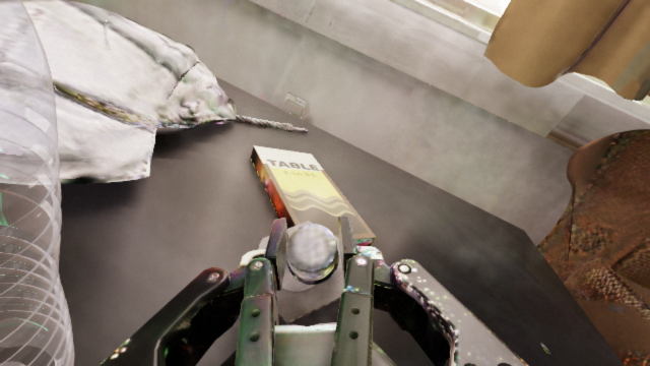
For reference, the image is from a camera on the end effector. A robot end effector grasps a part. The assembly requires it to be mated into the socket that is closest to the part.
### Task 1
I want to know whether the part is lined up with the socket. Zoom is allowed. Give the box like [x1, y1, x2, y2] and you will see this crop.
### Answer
[260, 190, 410, 340]
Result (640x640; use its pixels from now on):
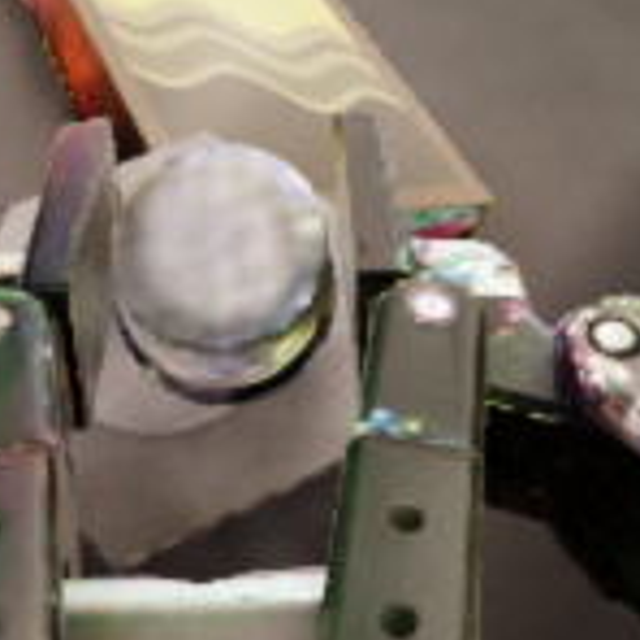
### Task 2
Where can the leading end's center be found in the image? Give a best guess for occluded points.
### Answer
[225, 293]
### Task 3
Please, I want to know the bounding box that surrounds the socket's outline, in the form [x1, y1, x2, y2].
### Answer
[52, 218, 281, 433]
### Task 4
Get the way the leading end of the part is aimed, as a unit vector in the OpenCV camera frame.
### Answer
[0.03, 0.61, 0.79]
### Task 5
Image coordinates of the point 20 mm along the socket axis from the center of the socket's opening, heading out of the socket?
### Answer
[147, 247]
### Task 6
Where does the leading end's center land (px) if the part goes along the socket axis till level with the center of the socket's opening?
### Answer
[232, 324]
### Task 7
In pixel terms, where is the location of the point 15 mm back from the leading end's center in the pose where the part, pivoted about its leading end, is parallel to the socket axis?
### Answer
[214, 237]
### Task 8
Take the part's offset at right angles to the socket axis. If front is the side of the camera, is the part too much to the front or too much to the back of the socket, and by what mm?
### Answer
Too much to the front, 3.8 mm.
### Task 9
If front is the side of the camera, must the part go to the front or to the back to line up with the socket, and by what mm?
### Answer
To the back, 3.8 mm.
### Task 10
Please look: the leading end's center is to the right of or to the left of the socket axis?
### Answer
right
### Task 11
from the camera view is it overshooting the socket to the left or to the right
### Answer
to the right
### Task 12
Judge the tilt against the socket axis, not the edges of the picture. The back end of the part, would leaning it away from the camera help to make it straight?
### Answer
Yes
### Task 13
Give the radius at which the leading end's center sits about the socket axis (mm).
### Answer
10.1 mm
